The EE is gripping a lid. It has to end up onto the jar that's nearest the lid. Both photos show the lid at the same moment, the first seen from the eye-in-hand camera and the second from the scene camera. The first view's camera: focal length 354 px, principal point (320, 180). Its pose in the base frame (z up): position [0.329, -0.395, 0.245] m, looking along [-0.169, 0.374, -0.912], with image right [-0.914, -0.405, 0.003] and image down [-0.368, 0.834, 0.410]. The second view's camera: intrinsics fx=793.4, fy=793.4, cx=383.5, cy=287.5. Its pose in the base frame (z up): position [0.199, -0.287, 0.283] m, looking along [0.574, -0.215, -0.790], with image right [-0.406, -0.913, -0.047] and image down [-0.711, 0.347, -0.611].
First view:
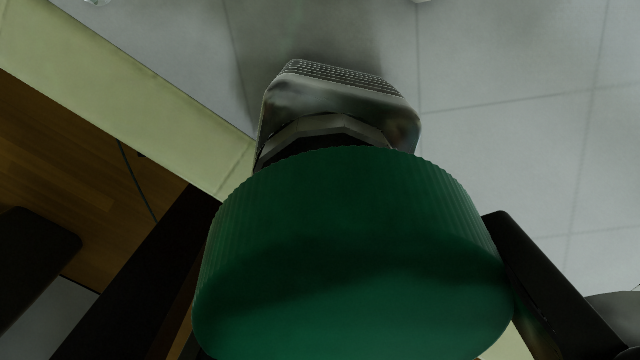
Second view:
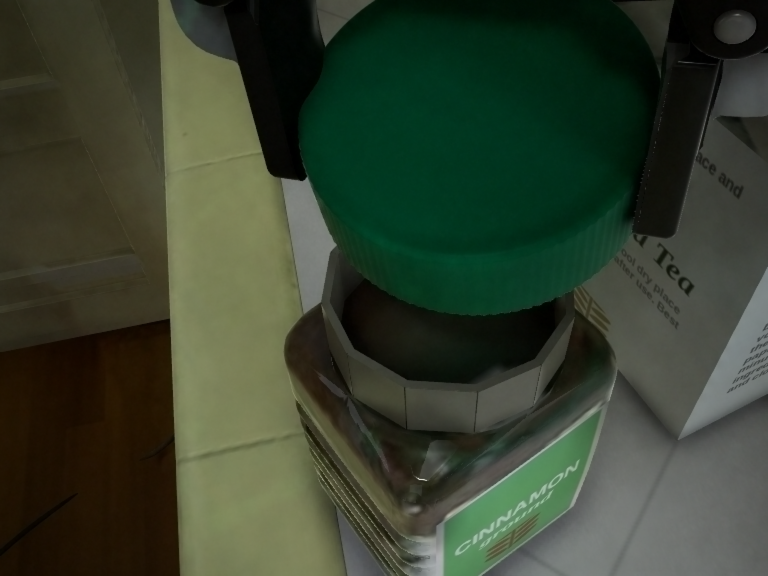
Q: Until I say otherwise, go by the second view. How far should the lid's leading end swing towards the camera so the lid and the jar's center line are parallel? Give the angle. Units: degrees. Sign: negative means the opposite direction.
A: 13.1
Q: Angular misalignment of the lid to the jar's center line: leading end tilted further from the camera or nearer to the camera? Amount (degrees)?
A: 13.1 degrees further
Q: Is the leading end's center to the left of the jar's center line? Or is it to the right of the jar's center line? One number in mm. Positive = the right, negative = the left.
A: 5.7
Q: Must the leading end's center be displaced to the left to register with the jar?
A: yes
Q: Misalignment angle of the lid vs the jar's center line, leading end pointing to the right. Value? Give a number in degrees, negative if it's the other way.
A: 6.2
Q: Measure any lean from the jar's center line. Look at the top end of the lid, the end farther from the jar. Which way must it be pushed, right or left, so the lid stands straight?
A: Right
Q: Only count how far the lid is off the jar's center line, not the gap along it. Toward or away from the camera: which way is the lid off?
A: Away from the camera
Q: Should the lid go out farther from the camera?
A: No
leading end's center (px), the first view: (343, 255)
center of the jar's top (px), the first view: (329, 209)
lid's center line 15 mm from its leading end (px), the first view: (350, 308)
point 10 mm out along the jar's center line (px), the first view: (330, 224)
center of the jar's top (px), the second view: (447, 283)
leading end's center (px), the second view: (479, 164)
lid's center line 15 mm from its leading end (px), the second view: (473, 119)
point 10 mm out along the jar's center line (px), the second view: (448, 255)
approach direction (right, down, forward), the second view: [0.05, 0.61, 0.79]
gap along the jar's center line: 35.0 mm
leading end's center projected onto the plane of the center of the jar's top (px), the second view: (472, 272)
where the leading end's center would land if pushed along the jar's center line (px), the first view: (336, 193)
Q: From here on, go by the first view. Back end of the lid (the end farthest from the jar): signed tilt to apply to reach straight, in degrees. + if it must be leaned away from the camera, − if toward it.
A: -14.4°
